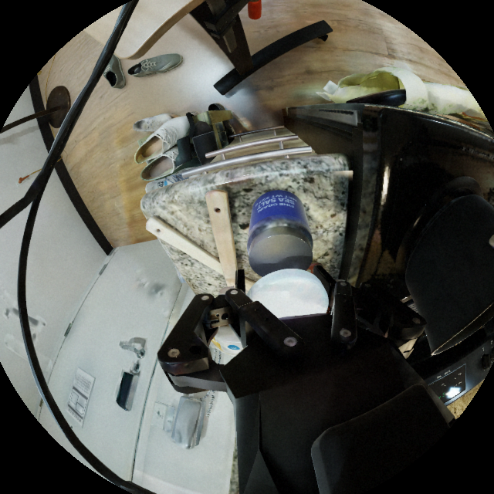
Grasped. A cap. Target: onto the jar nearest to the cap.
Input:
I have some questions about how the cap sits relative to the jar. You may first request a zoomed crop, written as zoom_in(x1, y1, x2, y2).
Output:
zoom_in(170, 190, 350, 370)
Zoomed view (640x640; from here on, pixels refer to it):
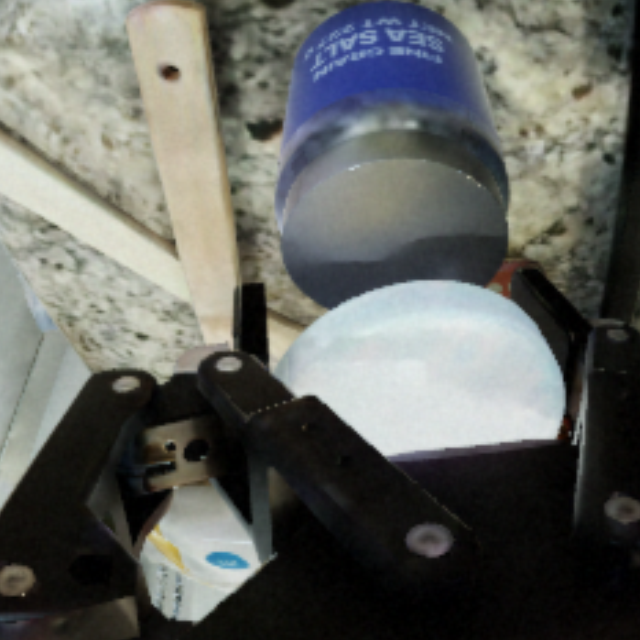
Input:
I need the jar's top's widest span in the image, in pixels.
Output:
230 px
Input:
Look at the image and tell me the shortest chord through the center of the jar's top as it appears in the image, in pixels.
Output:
164 px
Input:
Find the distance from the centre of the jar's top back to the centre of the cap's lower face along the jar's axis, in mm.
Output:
40 mm
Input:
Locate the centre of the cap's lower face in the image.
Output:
(411, 407)
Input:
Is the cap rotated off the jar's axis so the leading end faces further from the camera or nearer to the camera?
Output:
further
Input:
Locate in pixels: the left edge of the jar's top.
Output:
(280, 260)
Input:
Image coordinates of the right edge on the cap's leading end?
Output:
(549, 380)
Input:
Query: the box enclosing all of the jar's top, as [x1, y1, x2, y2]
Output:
[281, 159, 510, 324]
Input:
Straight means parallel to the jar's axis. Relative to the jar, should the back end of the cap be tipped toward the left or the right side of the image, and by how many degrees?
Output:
Toward the left side, 9 degrees
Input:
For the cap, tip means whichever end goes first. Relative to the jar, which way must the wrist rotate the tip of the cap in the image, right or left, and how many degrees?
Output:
Right, 9 degrees
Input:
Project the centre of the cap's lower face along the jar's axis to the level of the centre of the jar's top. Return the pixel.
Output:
(403, 276)
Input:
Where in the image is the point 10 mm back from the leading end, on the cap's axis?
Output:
(419, 437)
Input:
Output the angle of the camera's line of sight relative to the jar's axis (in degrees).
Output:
45°
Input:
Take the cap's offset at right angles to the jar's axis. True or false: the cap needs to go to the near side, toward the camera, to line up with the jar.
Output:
True
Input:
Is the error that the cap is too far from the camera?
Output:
Yes
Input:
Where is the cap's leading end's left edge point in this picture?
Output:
(264, 428)
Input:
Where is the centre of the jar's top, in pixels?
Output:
(395, 252)
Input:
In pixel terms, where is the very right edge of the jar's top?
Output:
(510, 242)
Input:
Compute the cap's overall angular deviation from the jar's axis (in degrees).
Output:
19°
